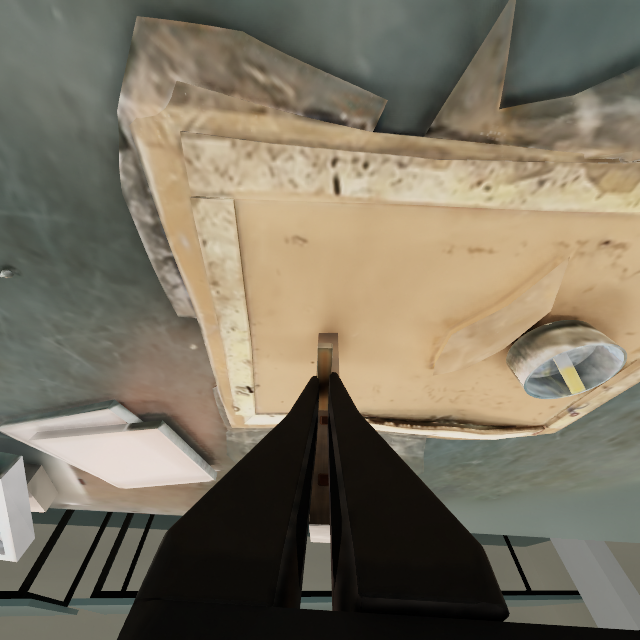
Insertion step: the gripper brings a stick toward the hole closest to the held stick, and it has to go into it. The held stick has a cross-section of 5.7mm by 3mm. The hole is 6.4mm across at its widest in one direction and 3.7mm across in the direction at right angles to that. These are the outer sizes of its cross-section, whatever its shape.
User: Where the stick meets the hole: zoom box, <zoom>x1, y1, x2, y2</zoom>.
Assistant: <zoom>270, 350, 370, 450</zoom>
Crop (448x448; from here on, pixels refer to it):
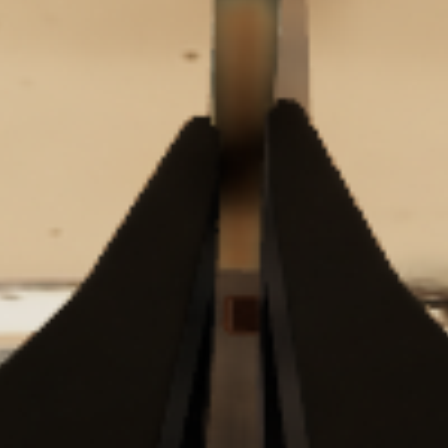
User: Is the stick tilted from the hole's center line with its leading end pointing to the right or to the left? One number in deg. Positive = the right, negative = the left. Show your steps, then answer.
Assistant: Leading end at (238, 259)
30 mm back along its center line: (244, 83)
If it were straight, that would be at (240, 78)
The difference has a component of 3.7 px to the right
At about 11.12 px/mm, that's 3.7 / 11.12 = 0.3 mm
Its tail end leans asin(0.3 / 30) = 1° that way, so its leading end points to the left
Answer: -1
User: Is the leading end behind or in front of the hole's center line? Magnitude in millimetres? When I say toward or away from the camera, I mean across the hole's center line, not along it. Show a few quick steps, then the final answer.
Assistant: Leading end at (238, 259), hole at (259, 314)
Gap along the axis ≈ 2.7 mm
Pushed straight in, it lands at (238, 273)
Its miss has a component of 40.4 px away from the viewer
Scale that way ≈ 8.67 px/mm
Offset = 40.4 / 8.67 = 4.7 mm
Answer: 4.7 mm behind
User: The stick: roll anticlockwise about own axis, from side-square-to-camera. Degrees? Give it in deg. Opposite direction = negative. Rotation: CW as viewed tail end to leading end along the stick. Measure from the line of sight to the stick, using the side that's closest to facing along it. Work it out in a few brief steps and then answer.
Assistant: Across its leading end, its midline runs from (212, 259) to (265, 260)
Square to the camera, that would run from (212, 258) to (265, 260)
So it's rolled about 1° anticlockwise
Answer: 1
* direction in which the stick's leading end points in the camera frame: [-0.01, 0.75, 0.66]
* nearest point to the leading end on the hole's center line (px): (260, 301)
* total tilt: 1 deg
